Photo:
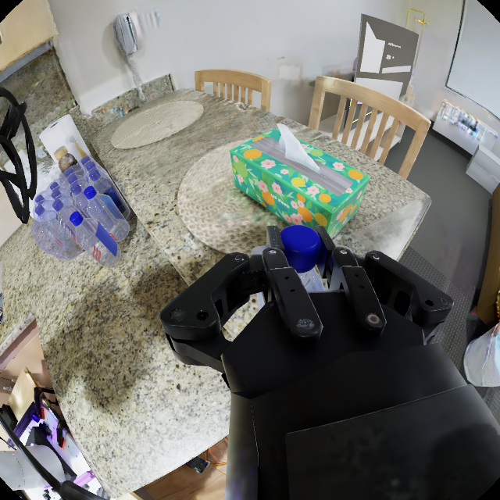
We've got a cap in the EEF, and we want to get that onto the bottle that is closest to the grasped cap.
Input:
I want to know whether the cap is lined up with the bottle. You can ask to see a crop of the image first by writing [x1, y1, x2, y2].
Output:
[260, 200, 360, 300]
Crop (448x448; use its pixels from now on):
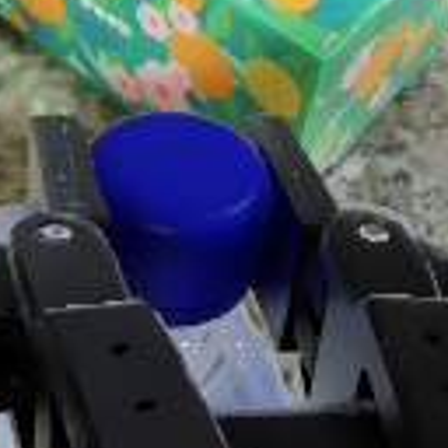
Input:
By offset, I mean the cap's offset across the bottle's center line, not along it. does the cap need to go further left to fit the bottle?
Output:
no
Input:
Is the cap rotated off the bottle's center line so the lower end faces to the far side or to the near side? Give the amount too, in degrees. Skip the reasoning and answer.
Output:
14° to the near side
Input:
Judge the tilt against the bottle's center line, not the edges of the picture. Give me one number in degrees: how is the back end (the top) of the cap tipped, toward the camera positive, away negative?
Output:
-14°
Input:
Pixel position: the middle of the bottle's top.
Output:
(167,296)
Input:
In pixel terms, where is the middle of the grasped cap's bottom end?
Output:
(163,259)
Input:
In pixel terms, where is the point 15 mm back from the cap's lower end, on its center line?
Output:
(174,189)
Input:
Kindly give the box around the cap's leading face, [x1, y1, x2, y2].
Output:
[72, 198, 252, 329]
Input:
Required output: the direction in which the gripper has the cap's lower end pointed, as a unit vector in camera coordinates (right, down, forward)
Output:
[0.02, 0.72, 0.69]
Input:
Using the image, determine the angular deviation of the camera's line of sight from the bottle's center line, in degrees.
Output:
29
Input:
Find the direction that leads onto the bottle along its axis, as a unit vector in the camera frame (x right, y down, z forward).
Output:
[0.07, 0.54, 0.84]
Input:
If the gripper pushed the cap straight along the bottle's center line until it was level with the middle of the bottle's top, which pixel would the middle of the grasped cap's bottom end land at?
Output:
(156,295)
